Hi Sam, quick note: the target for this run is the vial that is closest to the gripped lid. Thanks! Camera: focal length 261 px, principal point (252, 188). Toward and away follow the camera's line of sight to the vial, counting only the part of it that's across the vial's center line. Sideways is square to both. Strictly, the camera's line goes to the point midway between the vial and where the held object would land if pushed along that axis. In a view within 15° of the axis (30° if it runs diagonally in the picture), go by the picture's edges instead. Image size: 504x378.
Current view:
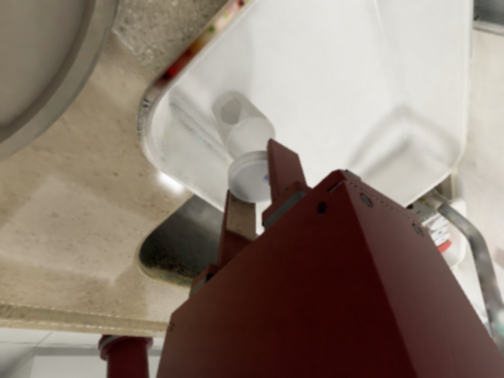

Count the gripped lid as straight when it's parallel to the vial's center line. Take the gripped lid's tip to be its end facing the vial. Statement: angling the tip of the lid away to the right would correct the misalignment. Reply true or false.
false
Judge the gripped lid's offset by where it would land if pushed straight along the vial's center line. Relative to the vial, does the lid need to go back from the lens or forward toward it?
Forward toward the lens, 9.7 mm.
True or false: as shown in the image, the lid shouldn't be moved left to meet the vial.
True
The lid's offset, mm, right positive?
-9.3 mm
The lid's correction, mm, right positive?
9.3 mm
